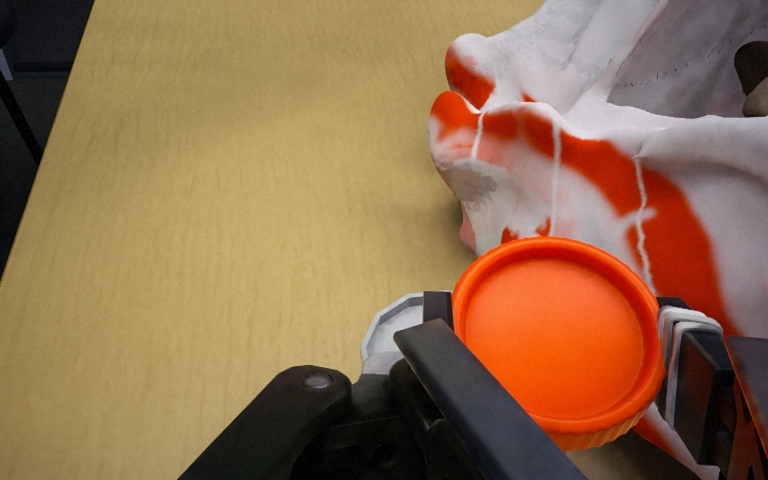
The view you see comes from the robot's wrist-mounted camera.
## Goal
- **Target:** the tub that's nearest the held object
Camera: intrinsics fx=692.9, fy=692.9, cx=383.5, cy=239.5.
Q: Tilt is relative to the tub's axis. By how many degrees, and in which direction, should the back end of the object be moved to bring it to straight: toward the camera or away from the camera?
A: 12°, away from the camera
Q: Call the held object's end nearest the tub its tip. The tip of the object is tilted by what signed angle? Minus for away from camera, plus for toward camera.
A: -12°
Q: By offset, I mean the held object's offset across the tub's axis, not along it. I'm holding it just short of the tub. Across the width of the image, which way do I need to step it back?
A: To the left.
